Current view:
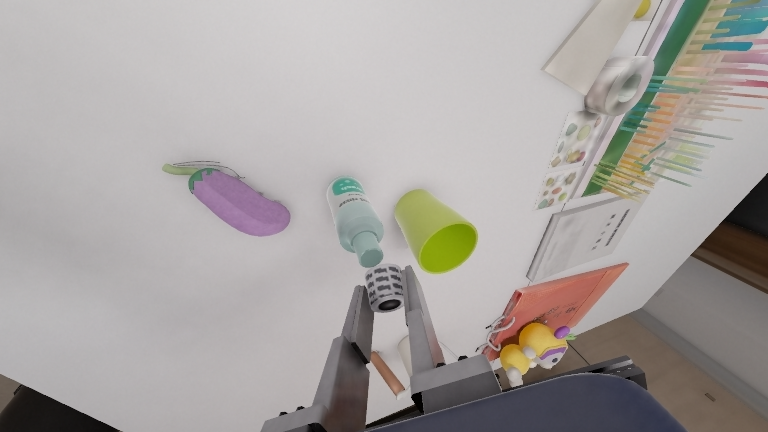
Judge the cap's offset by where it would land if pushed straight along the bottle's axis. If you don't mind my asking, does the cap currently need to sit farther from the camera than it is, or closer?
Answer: closer
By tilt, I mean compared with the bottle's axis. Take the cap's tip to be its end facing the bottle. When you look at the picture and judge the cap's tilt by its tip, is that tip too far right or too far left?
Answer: The tip is too far right.
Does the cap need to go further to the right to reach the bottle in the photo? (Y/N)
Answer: N
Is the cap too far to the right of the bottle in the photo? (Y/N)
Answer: Y
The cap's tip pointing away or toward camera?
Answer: toward
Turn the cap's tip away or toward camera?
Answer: away
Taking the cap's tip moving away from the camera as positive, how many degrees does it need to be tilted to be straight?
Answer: 9°
